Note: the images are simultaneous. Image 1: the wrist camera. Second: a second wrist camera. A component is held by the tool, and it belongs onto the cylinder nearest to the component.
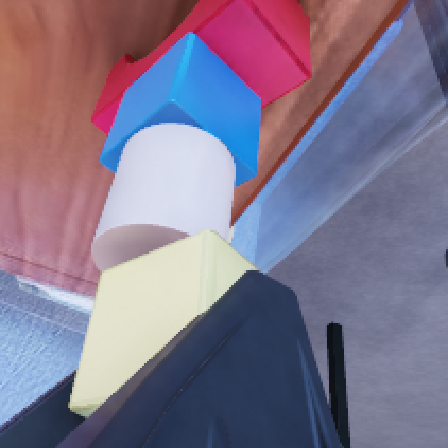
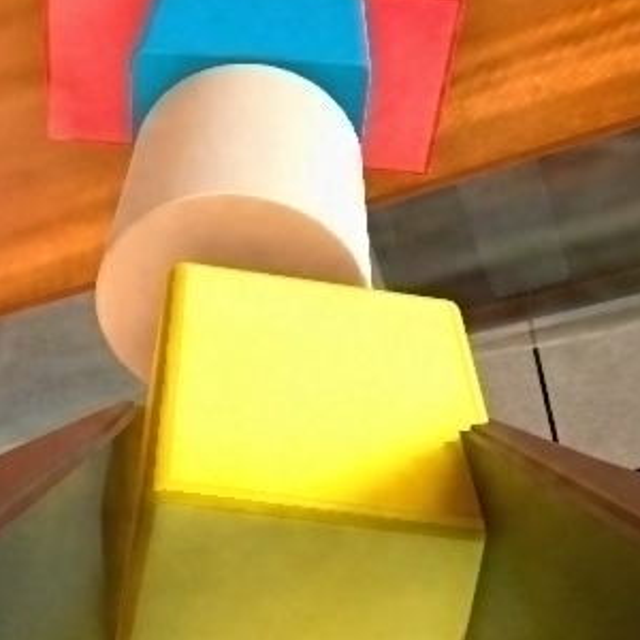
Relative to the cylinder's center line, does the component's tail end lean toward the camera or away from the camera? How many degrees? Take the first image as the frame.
0 degrees
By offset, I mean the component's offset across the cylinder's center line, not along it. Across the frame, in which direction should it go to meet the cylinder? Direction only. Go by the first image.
left
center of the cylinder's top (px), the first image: (156, 266)
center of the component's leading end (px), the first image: (199, 287)
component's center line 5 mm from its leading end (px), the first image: (197, 308)
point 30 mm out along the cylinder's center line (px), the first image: (125, 409)
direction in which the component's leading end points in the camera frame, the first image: [0.13, -0.79, 0.60]
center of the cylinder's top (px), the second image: (233, 312)
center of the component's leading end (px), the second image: (287, 390)
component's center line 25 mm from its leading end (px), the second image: (292, 599)
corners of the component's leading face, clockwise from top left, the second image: (167, 254), (463, 296), (386, 502), (135, 473)
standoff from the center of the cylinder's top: 3 mm
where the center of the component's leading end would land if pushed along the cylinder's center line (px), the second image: (288, 369)
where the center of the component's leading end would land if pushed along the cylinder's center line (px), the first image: (200, 273)
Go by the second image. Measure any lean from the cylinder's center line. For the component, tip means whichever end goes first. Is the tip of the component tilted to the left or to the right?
The tip is tilted to the left.
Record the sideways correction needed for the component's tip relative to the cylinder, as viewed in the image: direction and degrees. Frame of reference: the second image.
Right, 2°
